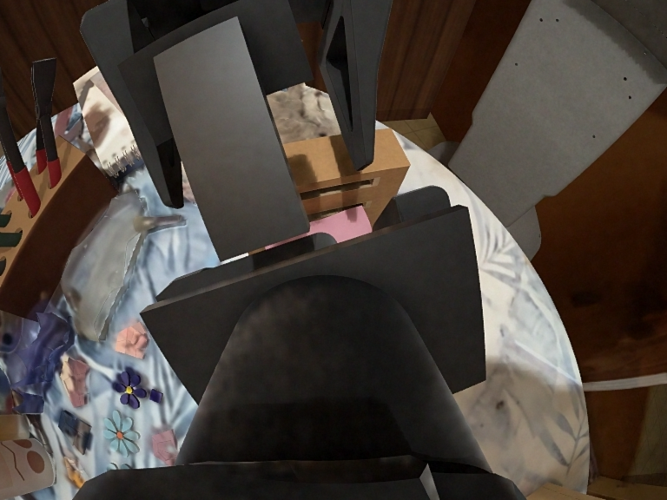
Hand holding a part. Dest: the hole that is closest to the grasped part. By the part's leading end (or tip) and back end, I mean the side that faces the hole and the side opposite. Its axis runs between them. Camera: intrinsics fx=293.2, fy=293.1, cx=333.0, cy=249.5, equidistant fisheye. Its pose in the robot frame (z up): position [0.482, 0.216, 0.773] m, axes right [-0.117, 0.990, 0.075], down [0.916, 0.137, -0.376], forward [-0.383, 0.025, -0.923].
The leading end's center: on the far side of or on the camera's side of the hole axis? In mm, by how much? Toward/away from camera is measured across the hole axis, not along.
1.7 mm to the camera's side
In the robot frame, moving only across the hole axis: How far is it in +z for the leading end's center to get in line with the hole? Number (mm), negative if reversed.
-1.4
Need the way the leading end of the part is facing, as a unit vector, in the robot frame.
[-0.92, -0.39, 0.00]
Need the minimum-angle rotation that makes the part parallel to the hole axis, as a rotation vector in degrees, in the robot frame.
[0, 0, 0]
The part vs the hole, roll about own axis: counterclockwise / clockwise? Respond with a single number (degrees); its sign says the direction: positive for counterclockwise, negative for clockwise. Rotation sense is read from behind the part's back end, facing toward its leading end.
13.7
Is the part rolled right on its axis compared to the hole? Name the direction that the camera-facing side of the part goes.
No
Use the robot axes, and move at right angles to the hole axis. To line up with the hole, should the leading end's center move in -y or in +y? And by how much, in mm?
1.7 mm +y
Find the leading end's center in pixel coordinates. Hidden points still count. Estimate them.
(311, 222)
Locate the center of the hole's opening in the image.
(312, 216)
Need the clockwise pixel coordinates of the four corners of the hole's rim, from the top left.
(256, 226), (366, 201), (364, 208), (258, 232)
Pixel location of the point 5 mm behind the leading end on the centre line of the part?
(313, 228)
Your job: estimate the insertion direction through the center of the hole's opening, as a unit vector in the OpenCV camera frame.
[-0.28, -0.90, 0.34]
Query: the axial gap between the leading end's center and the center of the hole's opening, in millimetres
4.7
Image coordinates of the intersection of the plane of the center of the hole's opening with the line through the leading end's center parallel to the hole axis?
(310, 216)
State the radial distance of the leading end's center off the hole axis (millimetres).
2.4
